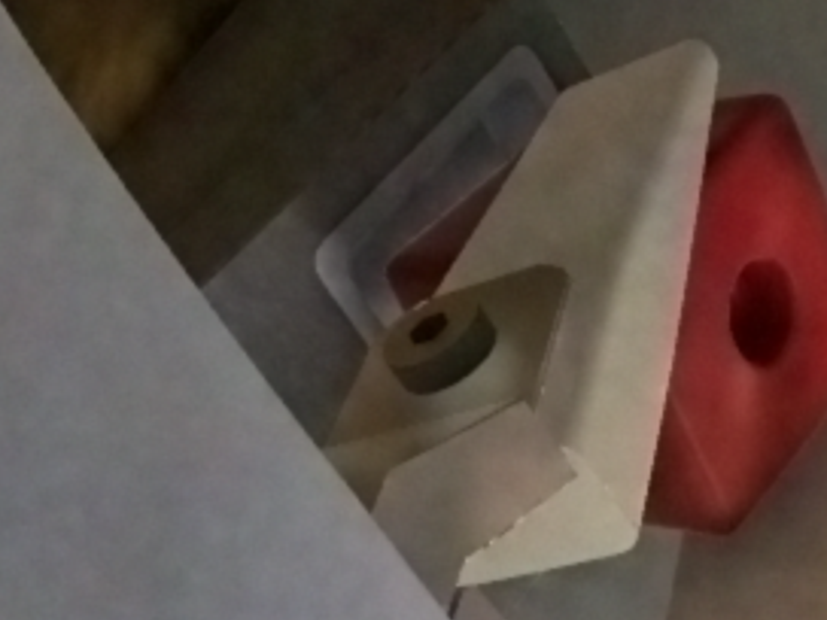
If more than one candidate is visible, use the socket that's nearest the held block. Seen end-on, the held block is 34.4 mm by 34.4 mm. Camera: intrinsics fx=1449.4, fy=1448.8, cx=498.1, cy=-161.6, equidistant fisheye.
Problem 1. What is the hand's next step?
Turn the held block 7.6° anticlockwise, as seen from its back end. Move the held block 4 mm toward the top of the picture and 10 mm away from the viewer. Then slide it straight in.
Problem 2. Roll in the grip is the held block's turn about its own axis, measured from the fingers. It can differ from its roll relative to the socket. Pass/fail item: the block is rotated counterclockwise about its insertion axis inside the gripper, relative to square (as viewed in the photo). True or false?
False
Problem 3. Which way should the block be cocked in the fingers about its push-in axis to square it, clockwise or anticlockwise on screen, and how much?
anticlockwise, 7.6°
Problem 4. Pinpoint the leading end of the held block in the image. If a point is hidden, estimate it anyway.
(531, 306)
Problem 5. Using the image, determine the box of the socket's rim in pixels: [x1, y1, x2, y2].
[338, 69, 655, 485]
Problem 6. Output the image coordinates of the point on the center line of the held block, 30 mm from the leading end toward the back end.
(731, 311)
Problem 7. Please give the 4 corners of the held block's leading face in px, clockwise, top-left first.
(370, 266), (560, 110), (665, 336), (500, 506)
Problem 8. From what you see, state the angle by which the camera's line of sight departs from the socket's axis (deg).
42.0°
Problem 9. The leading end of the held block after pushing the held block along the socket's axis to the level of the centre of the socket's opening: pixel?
(453, 302)
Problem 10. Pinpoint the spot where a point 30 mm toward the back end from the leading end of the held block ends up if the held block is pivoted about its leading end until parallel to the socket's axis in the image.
(730, 311)
